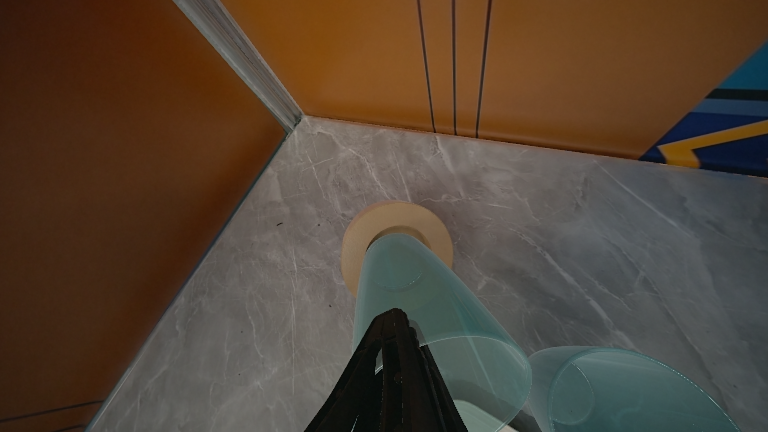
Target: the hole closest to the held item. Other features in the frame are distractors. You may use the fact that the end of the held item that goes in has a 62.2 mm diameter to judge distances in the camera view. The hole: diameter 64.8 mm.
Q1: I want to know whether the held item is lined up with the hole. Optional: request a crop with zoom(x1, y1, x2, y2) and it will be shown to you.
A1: zoom(270, 170, 460, 360)
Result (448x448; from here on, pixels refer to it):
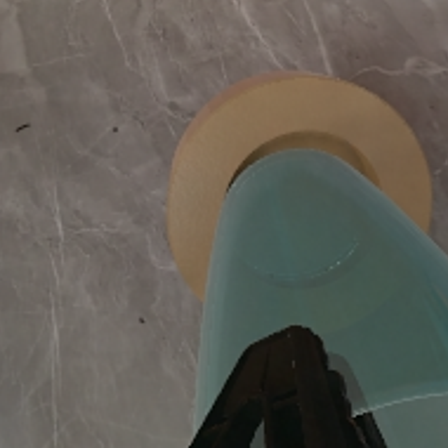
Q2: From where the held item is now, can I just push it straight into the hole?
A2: No. Swing the held item's rear end 12° toward the top of the picture, pivoting on its leading end. Shift the held item 5.7 mm to the right and 1.7 mm toward the bottom of the picture. Then slide it straight in.
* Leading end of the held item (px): (294, 215)
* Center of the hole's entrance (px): (304, 211)
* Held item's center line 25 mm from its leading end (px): (308, 254)
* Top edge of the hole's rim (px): (305, 130)
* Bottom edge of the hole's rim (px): (304, 289)
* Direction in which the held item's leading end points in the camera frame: [-0.14, -0.35, 0.93]
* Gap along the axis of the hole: 8.1 mm
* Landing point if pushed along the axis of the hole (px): (290, 208)
